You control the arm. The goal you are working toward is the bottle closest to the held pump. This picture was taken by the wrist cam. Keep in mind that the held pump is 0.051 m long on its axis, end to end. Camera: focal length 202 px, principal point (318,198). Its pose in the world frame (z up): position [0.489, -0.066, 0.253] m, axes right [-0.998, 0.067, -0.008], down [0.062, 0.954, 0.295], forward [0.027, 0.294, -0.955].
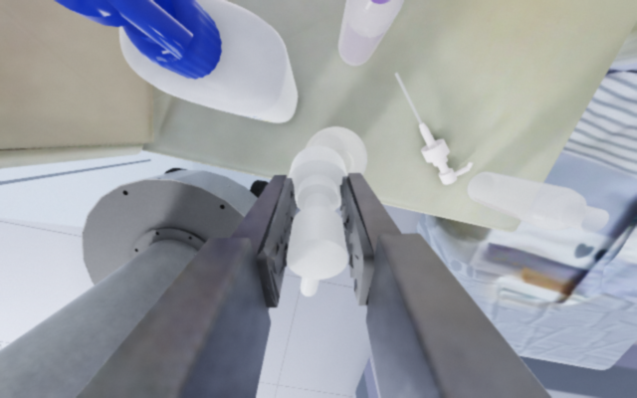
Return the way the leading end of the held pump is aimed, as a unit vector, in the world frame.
[-0.03, -0.32, -0.95]
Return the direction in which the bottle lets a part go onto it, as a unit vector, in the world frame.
[0.00, 0.00, -1.00]
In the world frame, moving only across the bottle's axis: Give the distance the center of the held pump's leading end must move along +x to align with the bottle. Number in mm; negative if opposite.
-11.3
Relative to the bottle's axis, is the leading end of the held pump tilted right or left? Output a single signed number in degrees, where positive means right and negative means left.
0.4
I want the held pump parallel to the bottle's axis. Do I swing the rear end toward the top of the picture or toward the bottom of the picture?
Up
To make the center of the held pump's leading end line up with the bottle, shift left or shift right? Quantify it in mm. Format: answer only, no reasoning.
11.4 mm right
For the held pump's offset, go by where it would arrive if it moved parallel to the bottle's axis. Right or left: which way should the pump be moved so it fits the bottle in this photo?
right
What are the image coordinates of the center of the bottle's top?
(336,162)
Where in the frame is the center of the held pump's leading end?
(318,171)
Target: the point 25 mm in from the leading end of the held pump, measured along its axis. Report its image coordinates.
(317,204)
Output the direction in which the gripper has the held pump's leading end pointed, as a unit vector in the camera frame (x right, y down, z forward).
[0.01, -0.59, 0.81]
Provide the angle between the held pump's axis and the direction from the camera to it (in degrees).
28.4
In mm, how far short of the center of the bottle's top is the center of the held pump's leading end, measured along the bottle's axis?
Can't tell exactly when looking along the axis: roughly 29 to 43 mm. A side view would help.
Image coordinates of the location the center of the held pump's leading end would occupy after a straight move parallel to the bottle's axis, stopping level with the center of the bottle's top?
(318,161)
